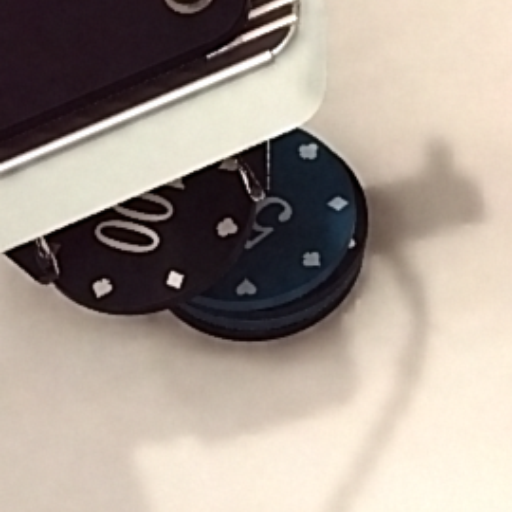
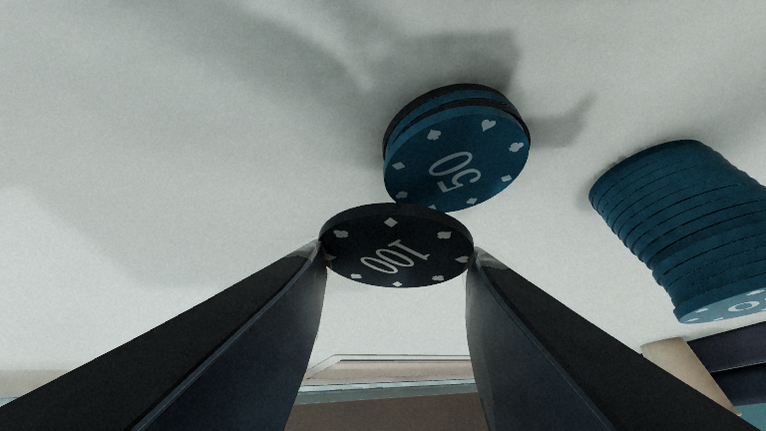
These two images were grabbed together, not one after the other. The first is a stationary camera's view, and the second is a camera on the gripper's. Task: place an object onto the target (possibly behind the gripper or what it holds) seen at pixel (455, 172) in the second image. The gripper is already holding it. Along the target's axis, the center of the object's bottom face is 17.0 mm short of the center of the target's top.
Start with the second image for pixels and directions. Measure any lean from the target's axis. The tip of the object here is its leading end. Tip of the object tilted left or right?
Right
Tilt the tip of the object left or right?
Left
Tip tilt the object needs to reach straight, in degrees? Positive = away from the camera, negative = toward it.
-2.5°
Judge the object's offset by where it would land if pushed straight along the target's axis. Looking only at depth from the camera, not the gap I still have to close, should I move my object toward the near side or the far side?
Toward the near side.
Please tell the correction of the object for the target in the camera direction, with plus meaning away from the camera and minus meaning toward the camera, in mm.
-2 mm
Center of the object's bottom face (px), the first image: [144, 215]
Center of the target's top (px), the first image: [244, 208]
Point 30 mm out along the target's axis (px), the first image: [233, 109]
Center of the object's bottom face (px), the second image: [395, 247]
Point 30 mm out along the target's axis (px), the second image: [488, 275]
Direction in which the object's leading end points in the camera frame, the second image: [0.06, -0.83, 0.56]
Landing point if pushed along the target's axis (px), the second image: [386, 194]
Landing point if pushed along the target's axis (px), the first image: [153, 269]
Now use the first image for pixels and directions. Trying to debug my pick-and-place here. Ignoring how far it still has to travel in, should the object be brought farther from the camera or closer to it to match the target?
Farther
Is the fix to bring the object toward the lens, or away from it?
Away from the lens, 10 mm.
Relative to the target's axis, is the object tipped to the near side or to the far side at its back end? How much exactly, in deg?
Near side, 1.8 deg
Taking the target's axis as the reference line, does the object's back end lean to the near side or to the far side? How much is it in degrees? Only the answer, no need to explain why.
Near side, 1.8 deg
